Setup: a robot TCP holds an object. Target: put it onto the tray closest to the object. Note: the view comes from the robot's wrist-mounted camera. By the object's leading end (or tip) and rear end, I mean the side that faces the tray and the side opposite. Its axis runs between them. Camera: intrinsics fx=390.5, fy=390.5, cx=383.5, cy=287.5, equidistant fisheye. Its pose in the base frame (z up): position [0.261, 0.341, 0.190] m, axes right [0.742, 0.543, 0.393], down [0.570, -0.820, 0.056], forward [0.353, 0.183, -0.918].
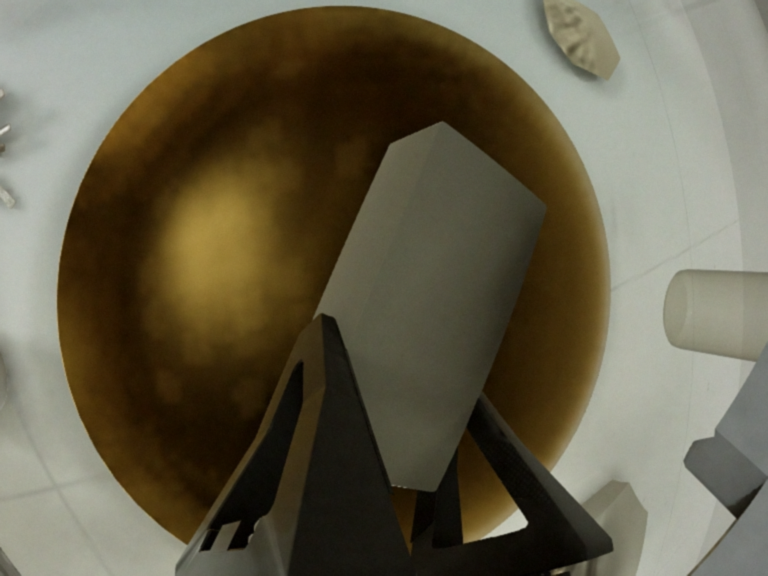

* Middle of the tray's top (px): [374, 313]
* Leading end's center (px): [391, 304]
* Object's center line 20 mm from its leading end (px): [424, 312]
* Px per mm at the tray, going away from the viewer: 2.4
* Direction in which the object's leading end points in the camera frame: [-0.49, -0.08, 0.87]
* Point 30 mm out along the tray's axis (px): [409, 324]
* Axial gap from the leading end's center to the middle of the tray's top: 16.1 mm
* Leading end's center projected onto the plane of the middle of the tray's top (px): [374, 300]
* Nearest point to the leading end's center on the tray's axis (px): [391, 318]

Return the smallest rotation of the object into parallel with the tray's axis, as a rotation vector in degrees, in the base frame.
[2, -6, 0]

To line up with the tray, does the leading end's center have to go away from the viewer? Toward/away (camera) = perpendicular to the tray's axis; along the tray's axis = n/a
Yes

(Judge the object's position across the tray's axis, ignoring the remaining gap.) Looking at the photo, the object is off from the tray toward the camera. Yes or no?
Yes

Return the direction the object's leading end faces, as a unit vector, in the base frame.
[-0.10, -0.04, -0.99]

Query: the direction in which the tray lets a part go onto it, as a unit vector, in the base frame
[0.00, 0.00, -1.00]

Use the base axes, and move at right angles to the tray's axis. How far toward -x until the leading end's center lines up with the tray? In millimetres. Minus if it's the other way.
-3.1

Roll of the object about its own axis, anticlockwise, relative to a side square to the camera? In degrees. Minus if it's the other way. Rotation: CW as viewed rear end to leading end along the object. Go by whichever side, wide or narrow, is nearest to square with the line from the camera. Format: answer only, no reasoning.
-11

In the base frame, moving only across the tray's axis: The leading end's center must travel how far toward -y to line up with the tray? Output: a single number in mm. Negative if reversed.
4.2

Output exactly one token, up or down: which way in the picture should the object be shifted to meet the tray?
down

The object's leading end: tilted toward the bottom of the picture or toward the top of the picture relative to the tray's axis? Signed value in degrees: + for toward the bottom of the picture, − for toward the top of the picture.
0

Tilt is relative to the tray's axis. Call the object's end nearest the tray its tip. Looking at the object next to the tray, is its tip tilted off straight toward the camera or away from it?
Its tip is tilted off toward the camera.

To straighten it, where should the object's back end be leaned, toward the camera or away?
It should be leaned toward the camera.
